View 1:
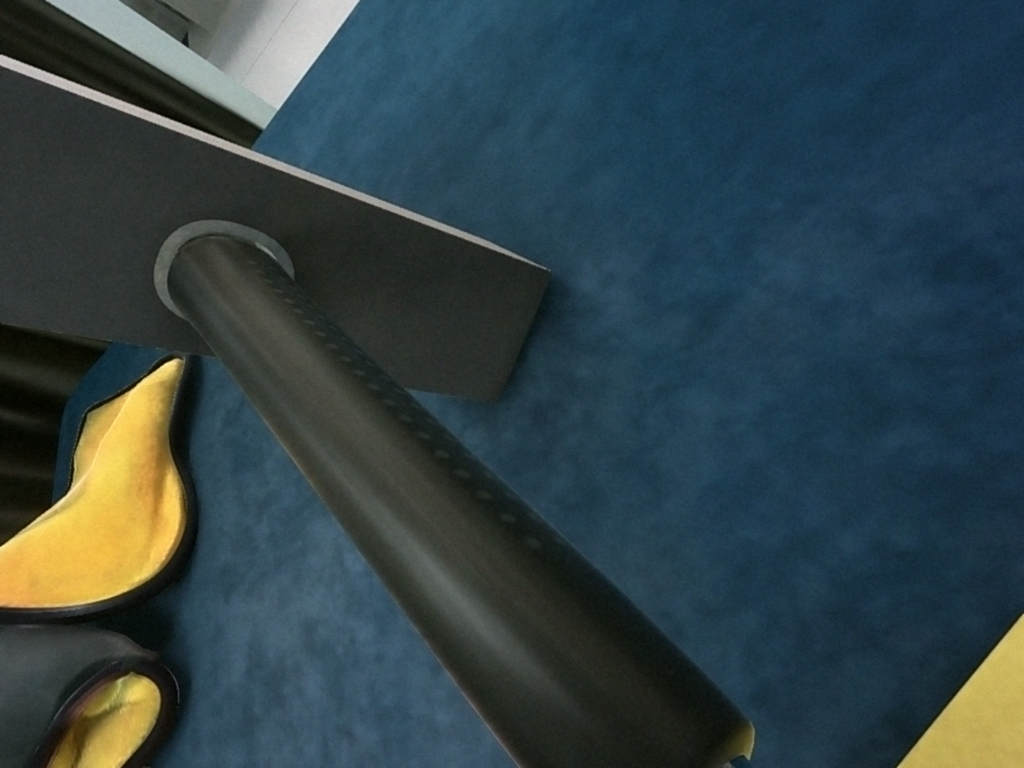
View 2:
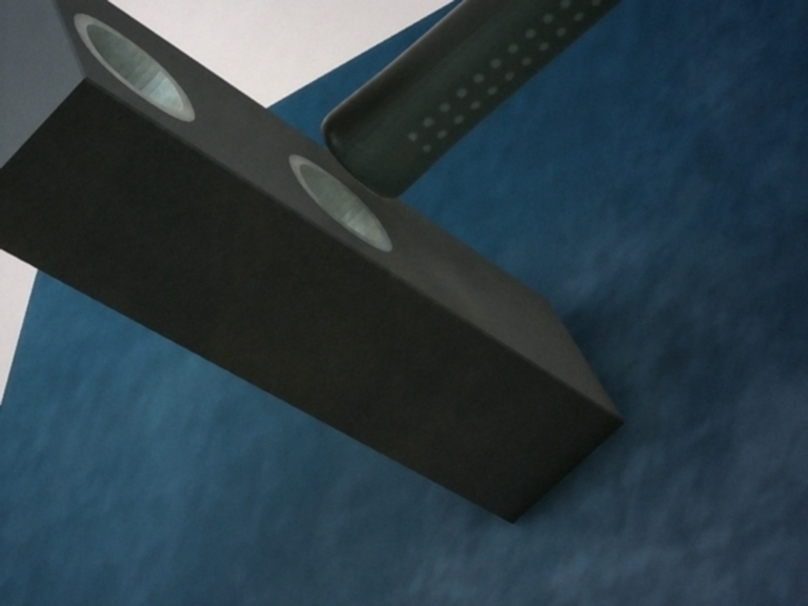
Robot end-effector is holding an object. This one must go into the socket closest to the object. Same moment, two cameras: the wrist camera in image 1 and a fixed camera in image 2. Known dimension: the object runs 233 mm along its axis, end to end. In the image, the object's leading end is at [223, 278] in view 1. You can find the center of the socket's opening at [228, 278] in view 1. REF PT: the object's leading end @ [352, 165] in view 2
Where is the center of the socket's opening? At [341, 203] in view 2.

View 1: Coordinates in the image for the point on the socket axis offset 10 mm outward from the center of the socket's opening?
[241, 292]
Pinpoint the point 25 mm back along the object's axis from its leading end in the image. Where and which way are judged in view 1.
[265, 326]
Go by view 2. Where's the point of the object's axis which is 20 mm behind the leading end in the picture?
[423, 104]
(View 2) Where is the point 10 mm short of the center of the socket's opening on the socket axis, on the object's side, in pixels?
[373, 170]
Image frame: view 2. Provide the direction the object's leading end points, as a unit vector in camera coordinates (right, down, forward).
[-0.74, 0.62, 0.26]
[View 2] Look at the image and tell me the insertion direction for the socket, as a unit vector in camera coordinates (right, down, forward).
[-0.69, 0.67, 0.26]
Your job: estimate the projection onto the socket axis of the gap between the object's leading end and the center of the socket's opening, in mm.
8.0
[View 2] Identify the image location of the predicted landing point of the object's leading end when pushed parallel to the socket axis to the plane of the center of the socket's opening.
[327, 190]
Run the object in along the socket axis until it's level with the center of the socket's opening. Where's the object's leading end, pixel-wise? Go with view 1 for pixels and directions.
[213, 267]
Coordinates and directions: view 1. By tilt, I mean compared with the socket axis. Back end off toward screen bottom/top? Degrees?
Toward screen bottom, 4°
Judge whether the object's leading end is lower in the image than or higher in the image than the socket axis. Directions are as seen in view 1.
Higher
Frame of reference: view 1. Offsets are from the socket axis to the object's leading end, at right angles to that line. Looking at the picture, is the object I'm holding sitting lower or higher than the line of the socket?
higher
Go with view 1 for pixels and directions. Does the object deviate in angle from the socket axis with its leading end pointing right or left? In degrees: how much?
1 degree left
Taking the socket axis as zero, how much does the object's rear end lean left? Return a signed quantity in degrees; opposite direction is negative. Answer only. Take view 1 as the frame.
-1
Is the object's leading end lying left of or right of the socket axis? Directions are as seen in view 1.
Left
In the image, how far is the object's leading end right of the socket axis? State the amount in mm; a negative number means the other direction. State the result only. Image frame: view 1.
-2.7
